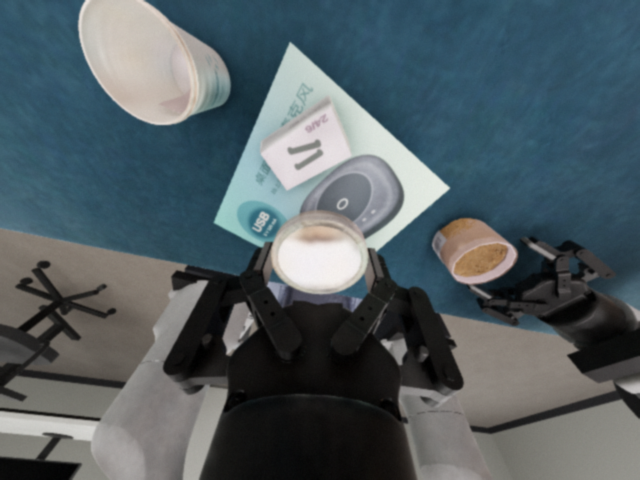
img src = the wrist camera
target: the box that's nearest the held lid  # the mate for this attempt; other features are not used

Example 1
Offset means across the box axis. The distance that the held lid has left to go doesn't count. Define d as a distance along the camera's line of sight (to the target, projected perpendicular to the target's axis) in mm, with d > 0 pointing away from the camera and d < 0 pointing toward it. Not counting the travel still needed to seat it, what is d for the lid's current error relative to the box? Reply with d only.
29.2
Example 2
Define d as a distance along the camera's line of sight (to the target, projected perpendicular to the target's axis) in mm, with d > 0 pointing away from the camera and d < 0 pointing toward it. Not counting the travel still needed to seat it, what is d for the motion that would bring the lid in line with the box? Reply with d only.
-29.2
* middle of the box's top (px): (321, 207)
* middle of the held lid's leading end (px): (319, 251)
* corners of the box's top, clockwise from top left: (289, 40), (451, 188), (336, 286), (212, 223)
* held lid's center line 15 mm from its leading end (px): (319, 262)
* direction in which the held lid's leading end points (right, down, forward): [0.03, -0.57, 0.82]
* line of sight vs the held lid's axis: 38 deg
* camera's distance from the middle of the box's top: 18.8 cm
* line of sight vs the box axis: 27 deg
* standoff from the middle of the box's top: 30.4 mm
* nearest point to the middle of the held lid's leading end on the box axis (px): (320, 224)
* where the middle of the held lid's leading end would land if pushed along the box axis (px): (320, 232)
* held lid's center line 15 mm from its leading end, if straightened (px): (319, 262)
